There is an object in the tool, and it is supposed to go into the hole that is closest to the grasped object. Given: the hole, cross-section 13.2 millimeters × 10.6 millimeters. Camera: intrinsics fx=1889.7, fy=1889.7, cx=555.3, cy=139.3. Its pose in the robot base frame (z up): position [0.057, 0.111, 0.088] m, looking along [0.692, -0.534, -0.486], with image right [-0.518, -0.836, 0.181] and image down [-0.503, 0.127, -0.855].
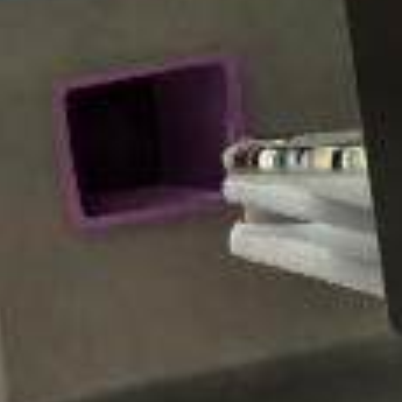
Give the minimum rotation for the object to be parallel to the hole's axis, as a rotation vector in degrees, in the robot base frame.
[-3, 1, -5]
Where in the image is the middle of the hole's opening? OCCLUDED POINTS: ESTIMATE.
(153, 138)
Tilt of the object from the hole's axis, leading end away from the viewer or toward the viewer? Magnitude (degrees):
toward, 6°
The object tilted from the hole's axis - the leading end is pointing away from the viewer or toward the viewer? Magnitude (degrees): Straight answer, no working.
toward, 6°
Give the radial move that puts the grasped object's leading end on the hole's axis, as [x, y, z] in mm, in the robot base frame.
[1.4, 0.0, 2.5]
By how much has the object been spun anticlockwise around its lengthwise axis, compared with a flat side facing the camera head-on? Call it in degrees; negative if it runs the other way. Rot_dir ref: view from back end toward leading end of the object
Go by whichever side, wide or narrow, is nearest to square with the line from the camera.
11
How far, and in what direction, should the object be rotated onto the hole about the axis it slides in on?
3 degrees counterclockwise
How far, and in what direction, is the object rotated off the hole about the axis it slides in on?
3 degrees clockwise
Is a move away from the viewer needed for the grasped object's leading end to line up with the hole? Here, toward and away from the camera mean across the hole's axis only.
no
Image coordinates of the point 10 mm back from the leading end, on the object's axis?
(334, 196)
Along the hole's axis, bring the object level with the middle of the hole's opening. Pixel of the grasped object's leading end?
(157, 175)
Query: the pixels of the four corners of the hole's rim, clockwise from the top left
(62, 81), (225, 61), (240, 194), (78, 220)
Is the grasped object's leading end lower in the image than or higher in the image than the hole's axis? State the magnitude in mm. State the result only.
lower, 2.8 mm
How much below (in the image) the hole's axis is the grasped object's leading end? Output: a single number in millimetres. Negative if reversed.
2.8
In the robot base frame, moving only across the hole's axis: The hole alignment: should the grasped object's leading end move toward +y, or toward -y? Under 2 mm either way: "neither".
neither
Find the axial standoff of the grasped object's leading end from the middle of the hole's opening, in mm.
18.8 mm
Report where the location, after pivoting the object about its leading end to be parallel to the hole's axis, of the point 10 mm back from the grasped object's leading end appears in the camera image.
(320, 196)
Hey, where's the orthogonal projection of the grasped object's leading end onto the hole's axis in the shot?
(252, 147)
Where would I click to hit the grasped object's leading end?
(257, 188)
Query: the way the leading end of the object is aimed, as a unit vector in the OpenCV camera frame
[-0.62, -0.03, 0.78]
